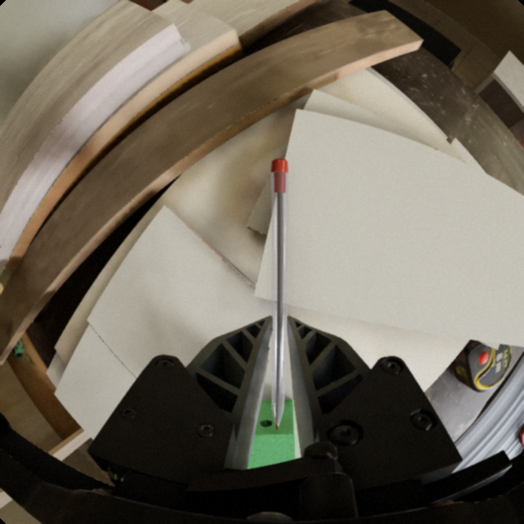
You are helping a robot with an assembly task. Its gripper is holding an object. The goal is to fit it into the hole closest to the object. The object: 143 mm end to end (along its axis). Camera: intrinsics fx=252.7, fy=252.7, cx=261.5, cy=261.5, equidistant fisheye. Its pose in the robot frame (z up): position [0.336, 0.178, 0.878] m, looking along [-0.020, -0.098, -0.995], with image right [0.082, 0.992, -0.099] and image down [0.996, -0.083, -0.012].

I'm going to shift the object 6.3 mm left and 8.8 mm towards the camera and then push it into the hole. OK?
No. That move goes the wrong way. Swing the object's back end 4 degrees left and 12 degrees away from the camera, pivoting on its leading end. Move the object 6.3 mm left and 8.8 mm away from the camera. Then push it straight in.
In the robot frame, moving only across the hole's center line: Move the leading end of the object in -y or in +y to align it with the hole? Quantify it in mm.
-y, 7.3 mm
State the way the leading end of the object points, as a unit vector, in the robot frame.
[0.98, -0.09, -0.20]
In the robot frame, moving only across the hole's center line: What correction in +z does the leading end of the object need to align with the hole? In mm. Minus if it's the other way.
-8.0
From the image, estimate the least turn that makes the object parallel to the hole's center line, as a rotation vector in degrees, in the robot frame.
[0, -12, 5]
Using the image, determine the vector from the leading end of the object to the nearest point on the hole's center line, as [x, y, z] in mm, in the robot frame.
[0.0, -7.3, -8.0]
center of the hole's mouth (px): (265, 423)
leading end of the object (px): (277, 429)
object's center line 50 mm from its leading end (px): (279, 363)
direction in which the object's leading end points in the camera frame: [0.01, 0.98, 0.19]
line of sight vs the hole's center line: 55 degrees
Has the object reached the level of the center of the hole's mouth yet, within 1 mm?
yes
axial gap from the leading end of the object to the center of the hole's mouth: 0.6 mm
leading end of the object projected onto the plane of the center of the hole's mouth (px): (277, 430)
